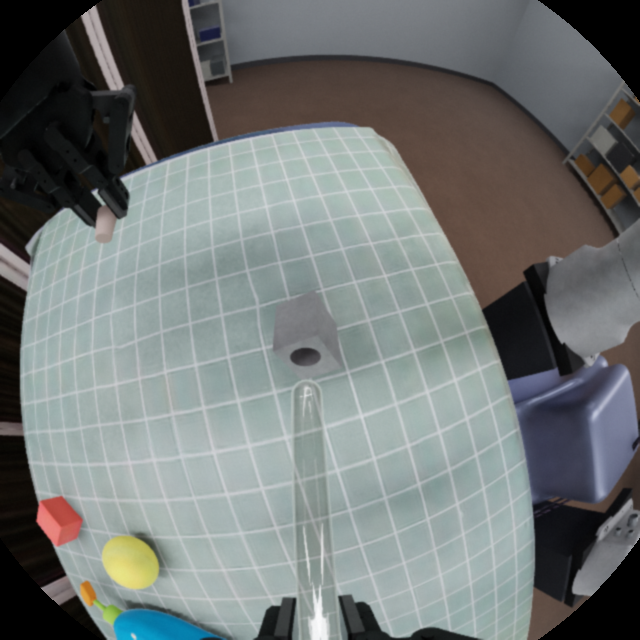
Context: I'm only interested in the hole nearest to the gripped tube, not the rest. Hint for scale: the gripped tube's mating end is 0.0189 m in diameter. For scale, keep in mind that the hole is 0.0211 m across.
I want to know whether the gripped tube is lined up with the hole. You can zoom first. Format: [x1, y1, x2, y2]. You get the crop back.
[200, 310, 380, 490]
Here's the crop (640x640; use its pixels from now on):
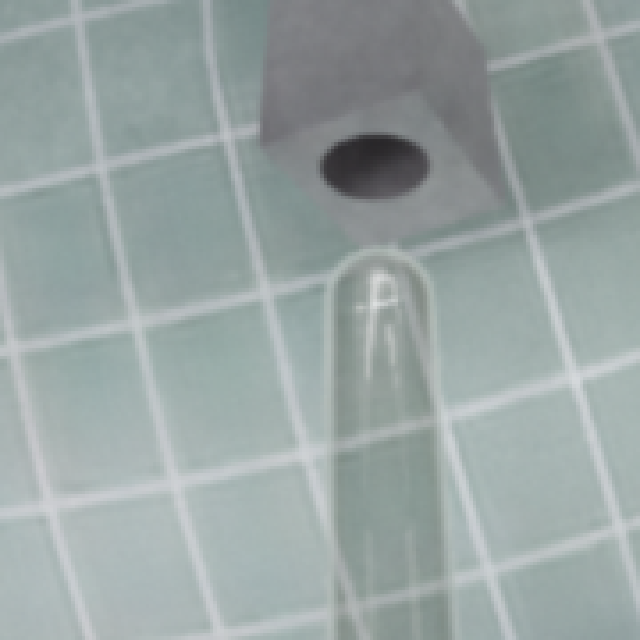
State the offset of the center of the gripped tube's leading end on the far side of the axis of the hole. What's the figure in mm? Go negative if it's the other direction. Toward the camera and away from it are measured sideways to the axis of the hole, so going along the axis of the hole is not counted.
-2
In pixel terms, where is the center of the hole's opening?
[375, 168]
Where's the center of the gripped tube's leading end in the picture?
[377, 255]
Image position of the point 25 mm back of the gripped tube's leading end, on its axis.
[382, 383]
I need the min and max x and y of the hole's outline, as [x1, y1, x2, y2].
[320, 134, 429, 199]
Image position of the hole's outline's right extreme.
[429, 166]
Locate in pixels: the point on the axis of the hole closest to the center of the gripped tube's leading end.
[378, 261]
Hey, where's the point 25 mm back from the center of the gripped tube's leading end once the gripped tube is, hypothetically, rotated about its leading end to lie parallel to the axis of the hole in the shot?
[382, 383]
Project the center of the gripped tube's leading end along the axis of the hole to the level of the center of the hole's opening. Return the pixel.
[374, 161]
